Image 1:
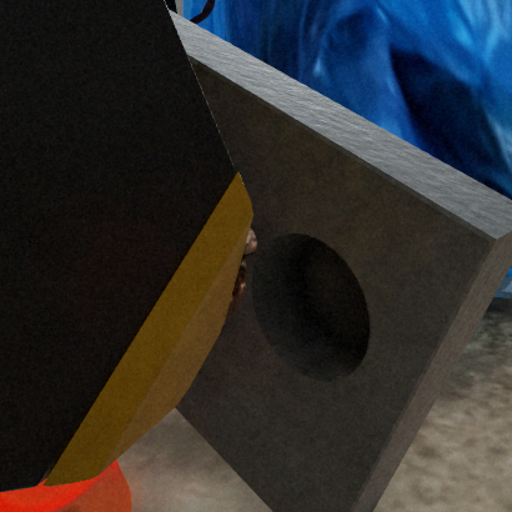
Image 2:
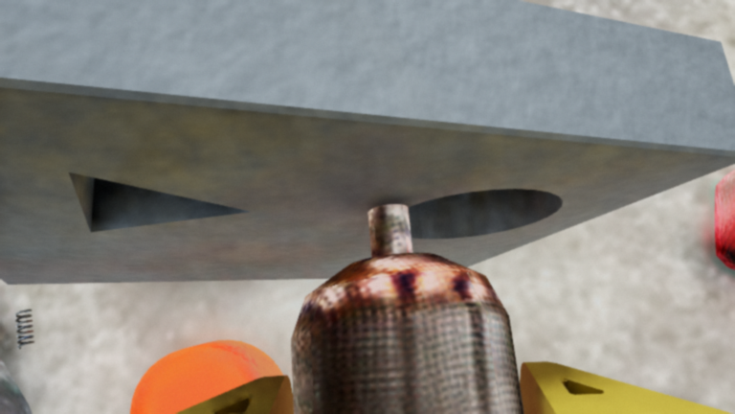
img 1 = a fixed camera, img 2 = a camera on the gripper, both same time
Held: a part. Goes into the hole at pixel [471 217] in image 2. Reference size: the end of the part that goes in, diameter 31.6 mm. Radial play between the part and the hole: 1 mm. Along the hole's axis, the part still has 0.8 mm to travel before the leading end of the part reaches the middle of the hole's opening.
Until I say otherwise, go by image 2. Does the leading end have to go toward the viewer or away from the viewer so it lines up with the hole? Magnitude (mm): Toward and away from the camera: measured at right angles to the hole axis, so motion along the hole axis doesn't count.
15.0 mm away
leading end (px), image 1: (246, 240)
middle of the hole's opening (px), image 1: (305, 309)
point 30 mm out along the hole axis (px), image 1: (191, 364)
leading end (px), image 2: (388, 209)
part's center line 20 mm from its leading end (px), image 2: (398, 329)
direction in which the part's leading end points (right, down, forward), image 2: [-0.07, -0.96, 0.29]
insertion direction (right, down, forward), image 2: [-0.08, -0.95, 0.29]
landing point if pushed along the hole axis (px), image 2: (387, 205)
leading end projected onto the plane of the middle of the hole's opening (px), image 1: (249, 239)
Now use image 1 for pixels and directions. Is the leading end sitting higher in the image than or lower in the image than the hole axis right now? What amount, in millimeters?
19.0 mm higher
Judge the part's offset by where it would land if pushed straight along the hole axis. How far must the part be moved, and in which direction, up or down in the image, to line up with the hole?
19.0 mm down
